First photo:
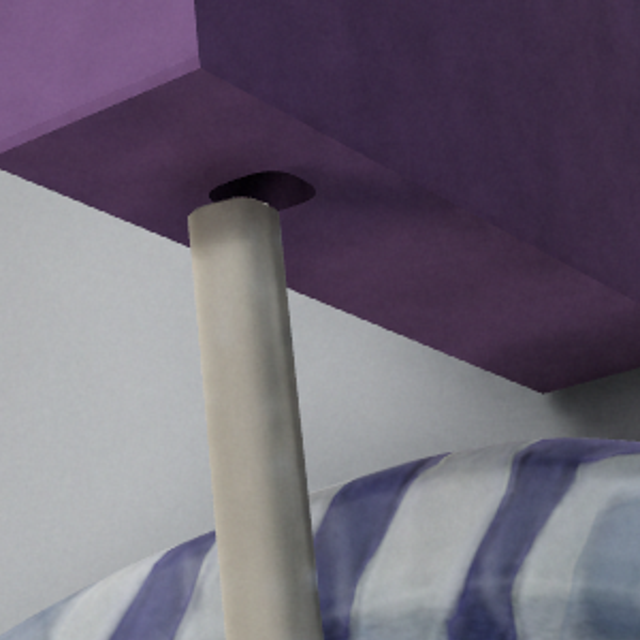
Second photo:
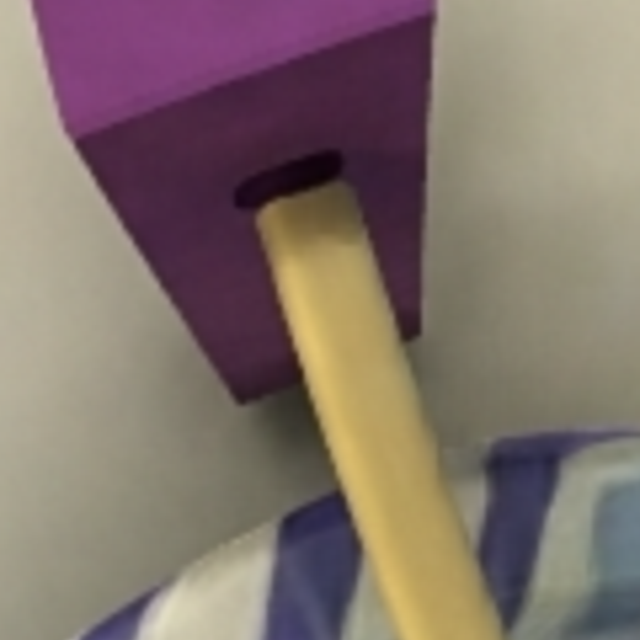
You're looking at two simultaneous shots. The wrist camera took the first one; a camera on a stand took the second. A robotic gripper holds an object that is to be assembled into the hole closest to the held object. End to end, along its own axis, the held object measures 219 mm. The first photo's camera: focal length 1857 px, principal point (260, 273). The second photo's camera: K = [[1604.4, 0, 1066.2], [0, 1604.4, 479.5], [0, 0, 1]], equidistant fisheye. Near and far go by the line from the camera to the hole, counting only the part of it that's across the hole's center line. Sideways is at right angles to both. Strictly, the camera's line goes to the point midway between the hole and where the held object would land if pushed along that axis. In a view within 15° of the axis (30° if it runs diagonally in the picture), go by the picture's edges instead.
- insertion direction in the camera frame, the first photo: [-0.08, -0.93, 0.36]
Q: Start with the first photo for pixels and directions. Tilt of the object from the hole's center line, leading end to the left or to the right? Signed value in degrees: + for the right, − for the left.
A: -1
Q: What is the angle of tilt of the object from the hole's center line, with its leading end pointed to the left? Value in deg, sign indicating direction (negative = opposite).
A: 1
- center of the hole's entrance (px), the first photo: (262, 193)
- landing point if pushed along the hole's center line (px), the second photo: (289, 156)
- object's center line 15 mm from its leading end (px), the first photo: (256, 449)
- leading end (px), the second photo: (303, 200)
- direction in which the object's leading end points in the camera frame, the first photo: [-0.10, -0.95, 0.30]
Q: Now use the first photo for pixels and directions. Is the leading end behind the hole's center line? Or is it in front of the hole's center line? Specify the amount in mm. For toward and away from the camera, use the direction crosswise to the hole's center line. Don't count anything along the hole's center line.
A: in front, 3.3 mm
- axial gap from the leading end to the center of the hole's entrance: 2.4 mm
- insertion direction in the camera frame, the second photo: [-0.38, -0.92, -0.05]
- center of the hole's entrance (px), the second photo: (289, 181)
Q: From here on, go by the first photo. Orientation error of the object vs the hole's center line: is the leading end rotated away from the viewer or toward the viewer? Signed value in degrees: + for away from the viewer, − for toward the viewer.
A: -4
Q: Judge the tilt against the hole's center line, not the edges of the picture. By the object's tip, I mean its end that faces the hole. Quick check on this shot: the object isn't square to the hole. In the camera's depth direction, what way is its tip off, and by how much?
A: Toward the camera, 4°
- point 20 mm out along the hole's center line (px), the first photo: (289, 499)
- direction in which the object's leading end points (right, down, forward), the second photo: [-0.33, -0.94, -0.09]
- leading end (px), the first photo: (233, 211)
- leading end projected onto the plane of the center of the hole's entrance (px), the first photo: (230, 175)
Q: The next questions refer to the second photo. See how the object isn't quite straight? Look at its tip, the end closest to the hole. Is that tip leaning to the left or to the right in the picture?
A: Right
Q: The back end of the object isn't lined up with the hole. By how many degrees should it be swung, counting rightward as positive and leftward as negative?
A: +2°
